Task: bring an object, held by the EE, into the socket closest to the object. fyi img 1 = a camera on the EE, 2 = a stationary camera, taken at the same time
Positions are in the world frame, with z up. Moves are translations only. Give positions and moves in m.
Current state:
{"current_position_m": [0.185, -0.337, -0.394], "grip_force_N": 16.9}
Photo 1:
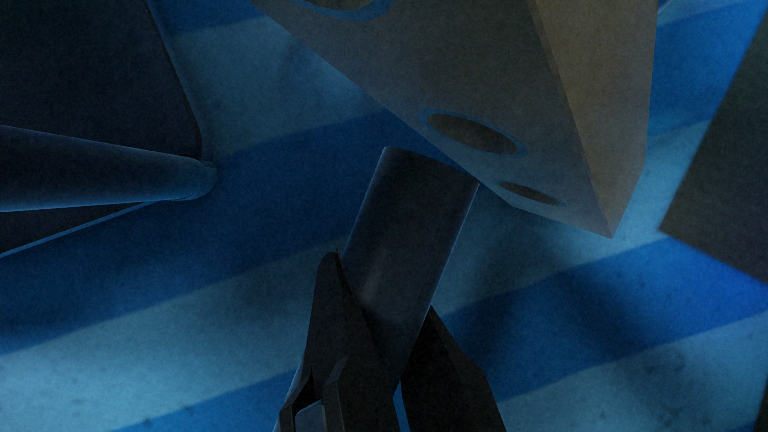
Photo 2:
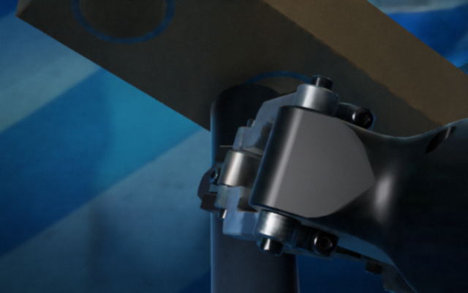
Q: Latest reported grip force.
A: 16.9 N
